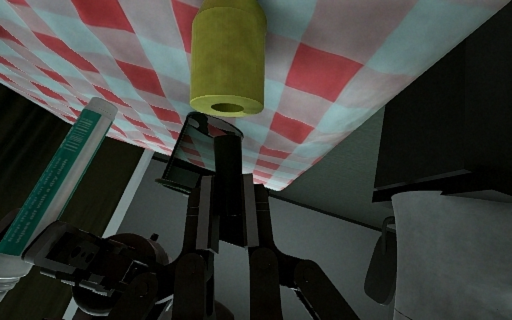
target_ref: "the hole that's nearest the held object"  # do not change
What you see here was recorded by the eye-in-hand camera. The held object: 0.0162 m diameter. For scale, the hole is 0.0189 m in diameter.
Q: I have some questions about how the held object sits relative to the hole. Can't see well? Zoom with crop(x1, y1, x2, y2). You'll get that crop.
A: crop(130, 50, 310, 230)
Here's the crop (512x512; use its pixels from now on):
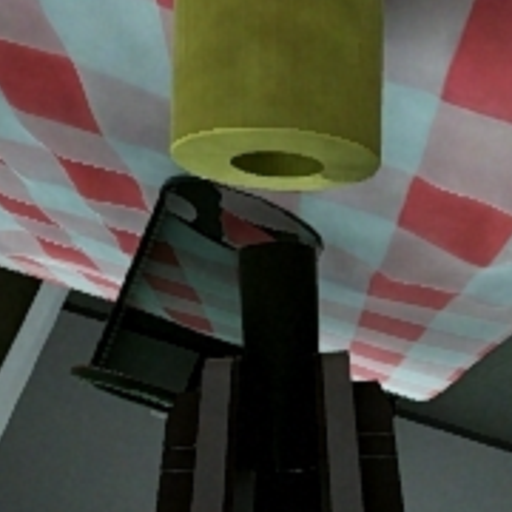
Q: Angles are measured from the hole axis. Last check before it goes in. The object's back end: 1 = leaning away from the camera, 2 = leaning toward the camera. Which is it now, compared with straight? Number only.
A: 2
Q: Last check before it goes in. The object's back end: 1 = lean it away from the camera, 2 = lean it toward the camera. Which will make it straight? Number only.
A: 1
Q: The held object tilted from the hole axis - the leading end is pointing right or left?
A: left
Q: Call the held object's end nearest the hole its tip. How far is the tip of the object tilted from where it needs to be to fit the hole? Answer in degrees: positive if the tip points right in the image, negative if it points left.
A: -4°
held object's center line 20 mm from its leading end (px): (281, 347)
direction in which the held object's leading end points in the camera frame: [-0.05, -0.99, 0.09]
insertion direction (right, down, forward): [0.02, -1.00, 0.03]
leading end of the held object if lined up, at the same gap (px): (275, 249)
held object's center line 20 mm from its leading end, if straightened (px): (275, 347)
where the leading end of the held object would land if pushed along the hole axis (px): (279, 165)
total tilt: 5°
